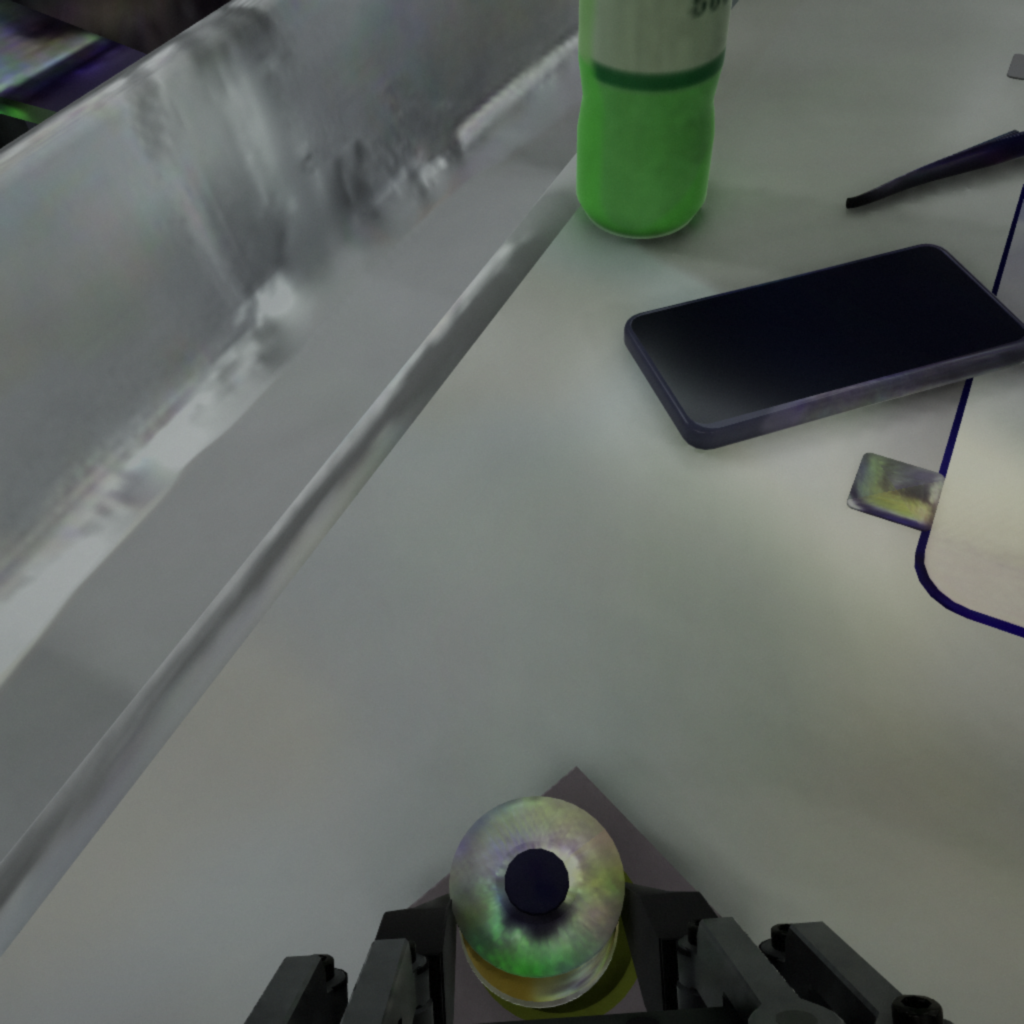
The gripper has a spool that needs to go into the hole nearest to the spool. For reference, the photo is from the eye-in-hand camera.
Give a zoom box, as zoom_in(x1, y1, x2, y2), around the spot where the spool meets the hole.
zoom_in(370, 664, 730, 1024)
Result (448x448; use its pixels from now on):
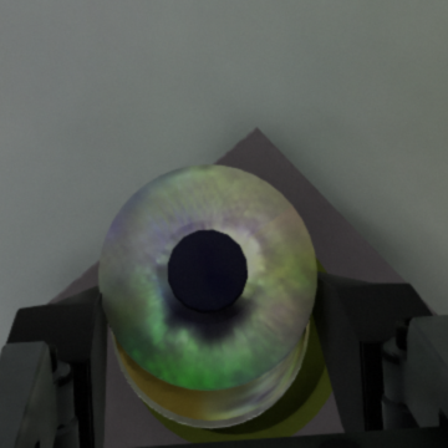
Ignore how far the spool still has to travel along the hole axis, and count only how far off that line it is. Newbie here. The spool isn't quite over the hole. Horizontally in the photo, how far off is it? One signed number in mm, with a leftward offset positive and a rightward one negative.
+4.6 mm
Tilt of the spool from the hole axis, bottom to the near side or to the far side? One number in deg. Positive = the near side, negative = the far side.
-0.4
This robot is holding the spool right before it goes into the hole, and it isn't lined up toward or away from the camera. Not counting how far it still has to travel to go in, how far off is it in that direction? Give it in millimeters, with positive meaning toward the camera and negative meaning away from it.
+8.1 mm
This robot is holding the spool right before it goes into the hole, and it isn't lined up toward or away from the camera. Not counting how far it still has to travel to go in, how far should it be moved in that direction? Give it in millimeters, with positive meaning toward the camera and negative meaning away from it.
-8.1 mm
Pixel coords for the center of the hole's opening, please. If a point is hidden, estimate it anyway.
[232, 327]
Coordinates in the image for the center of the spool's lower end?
[209, 319]
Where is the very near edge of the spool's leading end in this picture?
[212, 428]
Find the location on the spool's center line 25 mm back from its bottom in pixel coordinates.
[207, 276]
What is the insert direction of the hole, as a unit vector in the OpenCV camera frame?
[0.04, 0.64, 0.77]
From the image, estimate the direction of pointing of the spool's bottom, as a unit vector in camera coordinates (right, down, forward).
[0.04, 0.63, 0.77]
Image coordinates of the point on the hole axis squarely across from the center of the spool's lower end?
[232, 275]
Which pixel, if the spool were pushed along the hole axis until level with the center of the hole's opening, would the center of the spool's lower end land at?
[212, 368]
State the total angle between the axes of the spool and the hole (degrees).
0.4°
